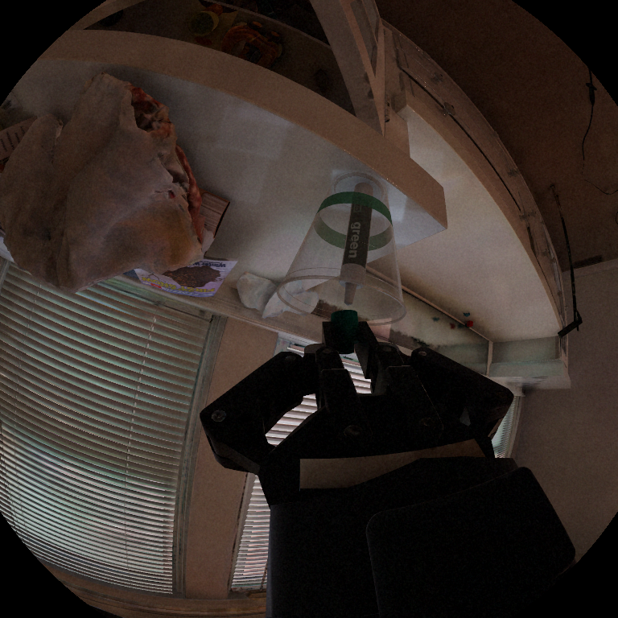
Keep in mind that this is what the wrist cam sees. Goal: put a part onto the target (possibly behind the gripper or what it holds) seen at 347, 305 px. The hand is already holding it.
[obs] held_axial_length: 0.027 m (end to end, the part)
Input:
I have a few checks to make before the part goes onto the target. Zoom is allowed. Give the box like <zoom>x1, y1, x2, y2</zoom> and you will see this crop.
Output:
<zoom>300, 290, 400, 390</zoom>
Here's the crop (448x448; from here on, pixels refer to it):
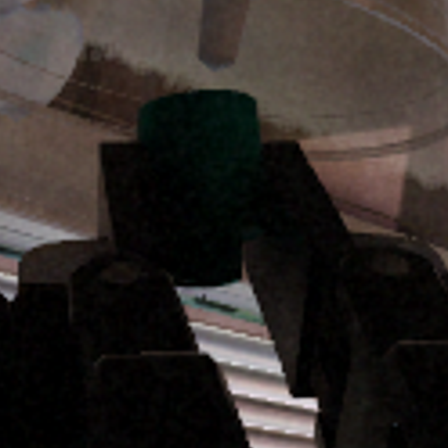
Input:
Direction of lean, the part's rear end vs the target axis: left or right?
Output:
right
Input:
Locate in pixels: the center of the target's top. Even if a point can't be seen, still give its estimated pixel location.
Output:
[214, 68]
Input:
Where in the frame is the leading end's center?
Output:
[196, 104]
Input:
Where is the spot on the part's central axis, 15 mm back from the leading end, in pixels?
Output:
[201, 201]
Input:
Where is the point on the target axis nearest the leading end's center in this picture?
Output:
[208, 107]
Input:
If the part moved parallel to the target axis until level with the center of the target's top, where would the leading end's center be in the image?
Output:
[202, 66]
